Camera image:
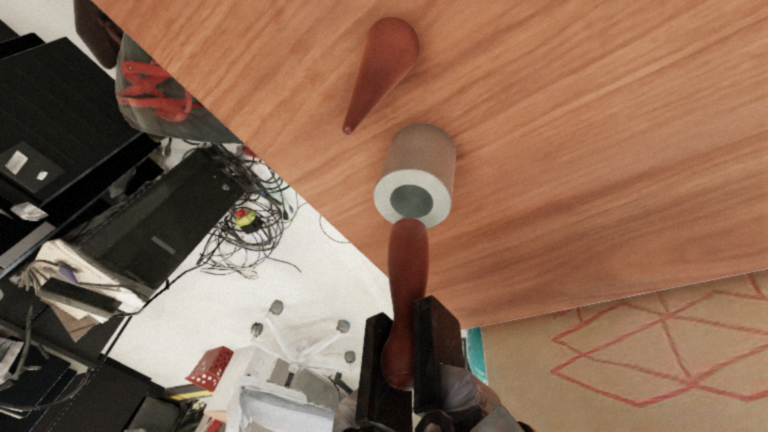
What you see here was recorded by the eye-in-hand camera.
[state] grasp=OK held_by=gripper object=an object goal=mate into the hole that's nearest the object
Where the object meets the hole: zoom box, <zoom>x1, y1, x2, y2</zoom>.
<zoom>250, 130, 520, 400</zoom>
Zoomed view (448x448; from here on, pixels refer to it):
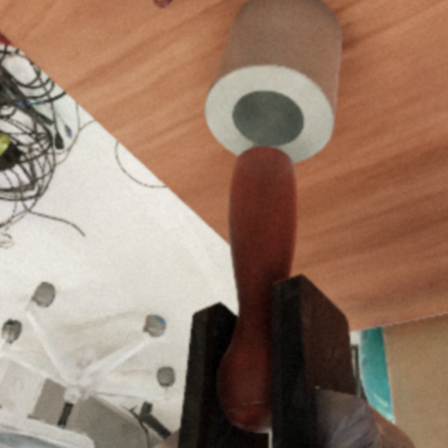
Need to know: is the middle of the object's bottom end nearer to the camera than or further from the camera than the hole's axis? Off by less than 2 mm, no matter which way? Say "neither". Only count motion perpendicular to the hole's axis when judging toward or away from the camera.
further
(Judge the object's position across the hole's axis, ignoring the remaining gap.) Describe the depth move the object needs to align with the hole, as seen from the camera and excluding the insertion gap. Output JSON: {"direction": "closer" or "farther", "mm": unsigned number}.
{"direction": "closer", "mm": 12}
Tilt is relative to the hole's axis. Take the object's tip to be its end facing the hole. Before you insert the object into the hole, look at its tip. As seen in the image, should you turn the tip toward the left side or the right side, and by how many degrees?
The right side, 8 degrees
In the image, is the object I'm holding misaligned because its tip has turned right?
No
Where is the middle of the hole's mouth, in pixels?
(267, 119)
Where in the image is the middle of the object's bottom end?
(263, 168)
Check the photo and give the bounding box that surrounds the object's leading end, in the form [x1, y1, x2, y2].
[232, 144, 294, 190]
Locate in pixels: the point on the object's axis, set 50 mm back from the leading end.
(261, 324)
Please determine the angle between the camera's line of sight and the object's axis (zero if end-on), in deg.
43°
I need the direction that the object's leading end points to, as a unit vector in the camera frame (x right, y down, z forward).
[0.06, -0.66, 0.75]
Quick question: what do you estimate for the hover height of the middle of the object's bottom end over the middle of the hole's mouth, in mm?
8 mm
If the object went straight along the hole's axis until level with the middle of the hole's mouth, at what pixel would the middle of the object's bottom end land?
(267, 149)
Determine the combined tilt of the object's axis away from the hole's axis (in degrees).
8°
